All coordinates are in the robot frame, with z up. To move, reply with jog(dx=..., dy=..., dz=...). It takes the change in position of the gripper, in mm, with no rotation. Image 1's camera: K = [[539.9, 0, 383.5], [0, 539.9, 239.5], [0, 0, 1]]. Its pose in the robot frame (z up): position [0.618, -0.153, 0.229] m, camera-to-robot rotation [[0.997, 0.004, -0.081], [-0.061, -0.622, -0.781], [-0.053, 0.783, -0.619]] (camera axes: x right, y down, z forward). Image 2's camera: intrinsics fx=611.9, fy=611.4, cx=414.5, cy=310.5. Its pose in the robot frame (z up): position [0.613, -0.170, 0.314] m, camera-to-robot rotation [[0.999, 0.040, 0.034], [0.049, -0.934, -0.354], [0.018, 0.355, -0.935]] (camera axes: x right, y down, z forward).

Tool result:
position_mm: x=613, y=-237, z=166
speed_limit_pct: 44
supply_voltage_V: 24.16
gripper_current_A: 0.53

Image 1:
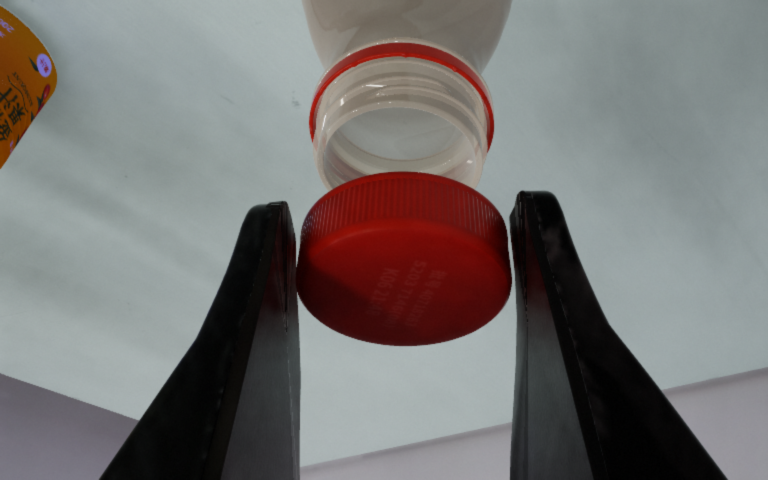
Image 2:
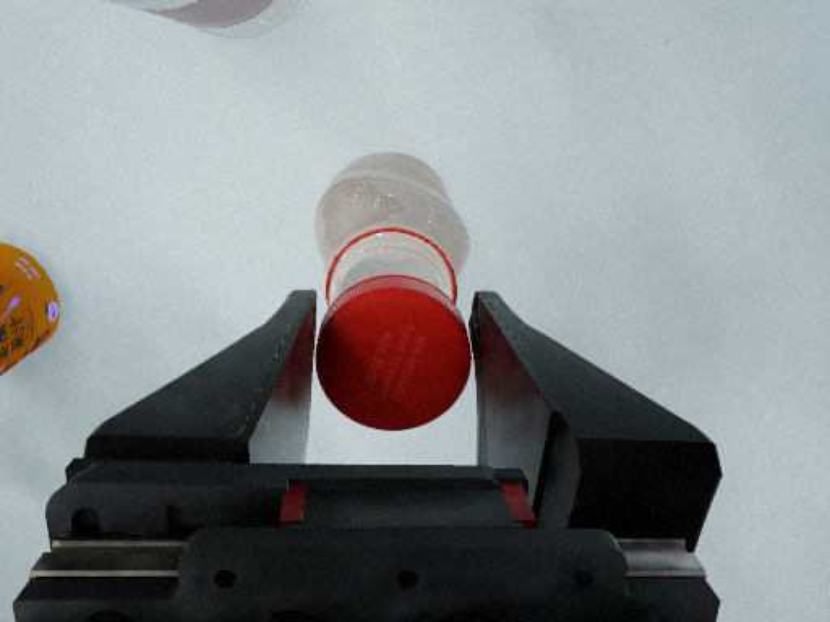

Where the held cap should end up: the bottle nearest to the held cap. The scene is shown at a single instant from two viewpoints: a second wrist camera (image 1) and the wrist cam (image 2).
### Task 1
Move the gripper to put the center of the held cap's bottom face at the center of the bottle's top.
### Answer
jog(dx=-1, dy=6, dz=-16)

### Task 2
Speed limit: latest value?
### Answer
44%
